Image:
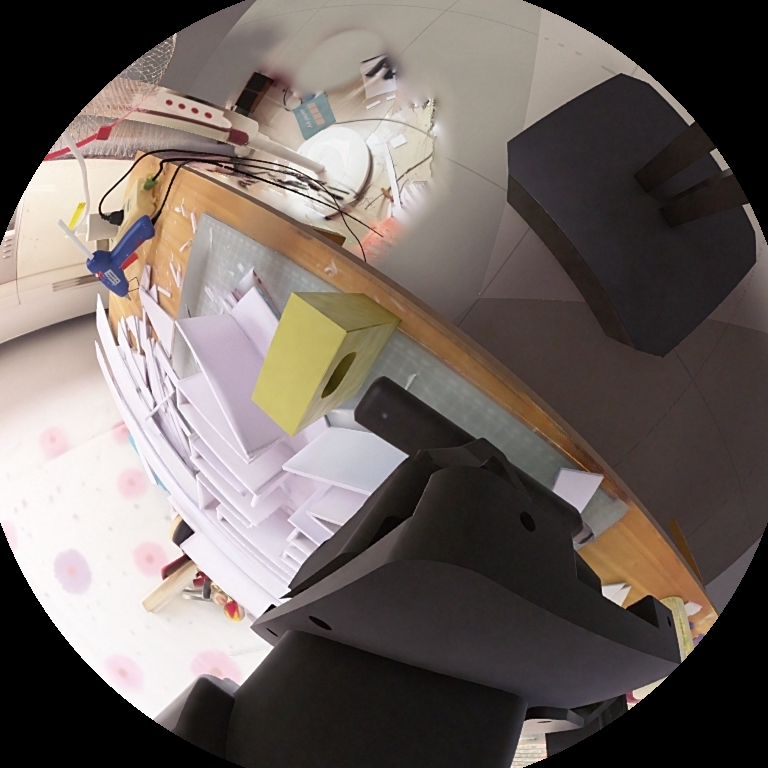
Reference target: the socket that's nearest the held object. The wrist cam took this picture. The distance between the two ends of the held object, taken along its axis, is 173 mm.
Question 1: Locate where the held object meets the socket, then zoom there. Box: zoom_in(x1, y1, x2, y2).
zoom_in(240, 260, 450, 470)
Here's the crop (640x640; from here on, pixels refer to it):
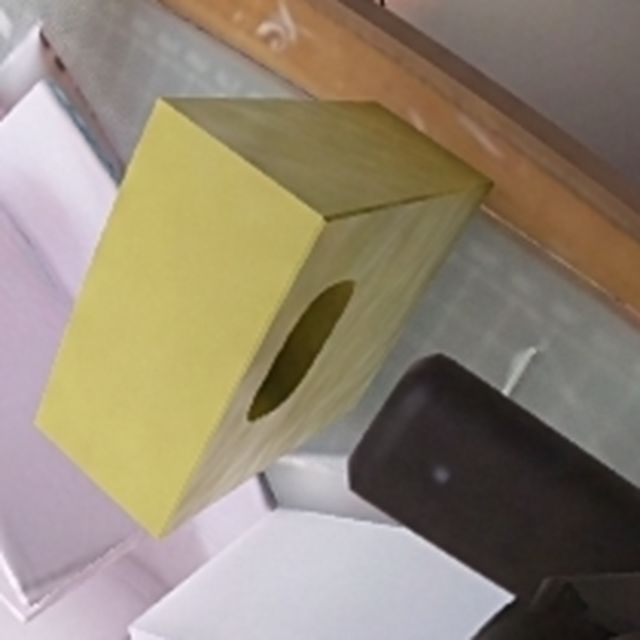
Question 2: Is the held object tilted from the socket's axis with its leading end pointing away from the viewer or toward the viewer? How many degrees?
Toward, 8°
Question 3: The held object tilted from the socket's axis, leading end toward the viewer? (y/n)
Yes
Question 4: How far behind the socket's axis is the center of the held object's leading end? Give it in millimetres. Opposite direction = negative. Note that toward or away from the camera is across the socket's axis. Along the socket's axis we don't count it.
-5
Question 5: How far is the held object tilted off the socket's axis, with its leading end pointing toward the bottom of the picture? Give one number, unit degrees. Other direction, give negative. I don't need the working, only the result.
4
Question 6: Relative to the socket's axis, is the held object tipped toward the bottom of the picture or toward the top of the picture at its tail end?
Up
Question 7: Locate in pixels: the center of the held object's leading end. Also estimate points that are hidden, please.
(379, 412)
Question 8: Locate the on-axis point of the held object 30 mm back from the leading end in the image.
(552, 526)
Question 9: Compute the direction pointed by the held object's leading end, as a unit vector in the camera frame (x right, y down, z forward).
[-0.83, -0.56, 0.00]
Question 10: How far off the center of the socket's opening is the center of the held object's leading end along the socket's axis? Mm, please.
16 mm
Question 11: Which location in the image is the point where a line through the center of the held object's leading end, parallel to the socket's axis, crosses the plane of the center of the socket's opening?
(294, 344)
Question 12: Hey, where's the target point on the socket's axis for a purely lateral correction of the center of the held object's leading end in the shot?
(383, 416)
